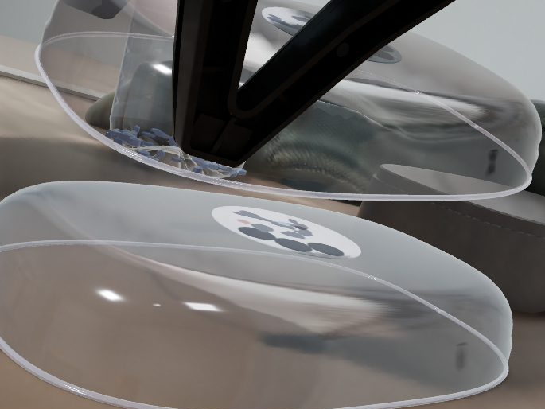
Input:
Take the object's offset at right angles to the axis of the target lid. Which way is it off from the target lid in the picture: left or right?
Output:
Left
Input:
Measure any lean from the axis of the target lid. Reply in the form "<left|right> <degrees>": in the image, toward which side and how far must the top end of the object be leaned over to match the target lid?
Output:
left 3.0
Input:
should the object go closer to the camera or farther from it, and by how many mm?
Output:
closer to the camera, 24.7 mm
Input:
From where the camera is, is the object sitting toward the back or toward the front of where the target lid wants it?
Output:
back
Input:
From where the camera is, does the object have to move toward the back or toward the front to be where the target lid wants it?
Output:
front
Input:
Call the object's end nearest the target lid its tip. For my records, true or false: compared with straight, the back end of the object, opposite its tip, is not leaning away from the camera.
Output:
True
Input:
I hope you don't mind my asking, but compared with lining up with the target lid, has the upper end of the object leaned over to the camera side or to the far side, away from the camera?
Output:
Camera side
